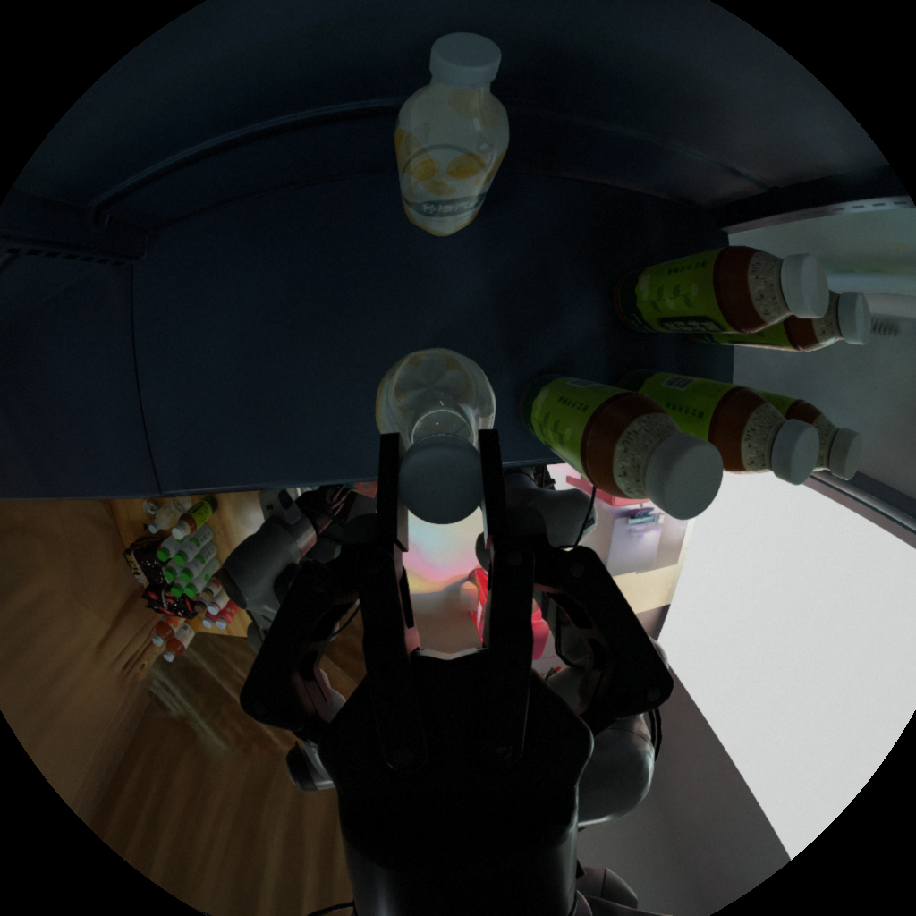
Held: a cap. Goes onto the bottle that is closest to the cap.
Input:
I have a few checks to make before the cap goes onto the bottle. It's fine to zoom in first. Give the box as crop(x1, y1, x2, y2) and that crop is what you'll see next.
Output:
crop(340, 390, 530, 580)
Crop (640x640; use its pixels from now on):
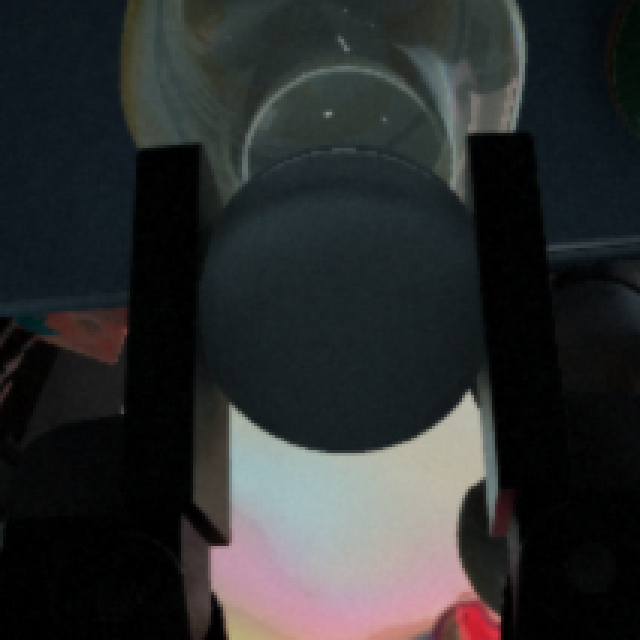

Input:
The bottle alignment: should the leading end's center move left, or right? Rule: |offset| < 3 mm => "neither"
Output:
neither

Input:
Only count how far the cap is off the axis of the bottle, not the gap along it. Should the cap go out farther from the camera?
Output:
No

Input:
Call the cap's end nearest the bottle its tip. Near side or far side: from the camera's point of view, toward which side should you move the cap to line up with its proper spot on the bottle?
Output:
Near side

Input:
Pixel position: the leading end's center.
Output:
(345, 275)

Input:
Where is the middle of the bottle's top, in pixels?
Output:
(345, 170)

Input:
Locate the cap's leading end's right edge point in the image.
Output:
(482, 255)

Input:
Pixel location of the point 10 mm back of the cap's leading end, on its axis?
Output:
(345, 308)

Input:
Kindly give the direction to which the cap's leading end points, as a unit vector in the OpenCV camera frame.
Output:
[-0.03, -0.30, 0.95]

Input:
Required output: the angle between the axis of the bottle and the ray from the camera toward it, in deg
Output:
15

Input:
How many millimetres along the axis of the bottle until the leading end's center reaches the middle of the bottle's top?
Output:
2.4 mm

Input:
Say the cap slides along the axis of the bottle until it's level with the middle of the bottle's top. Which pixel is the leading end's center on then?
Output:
(344, 267)
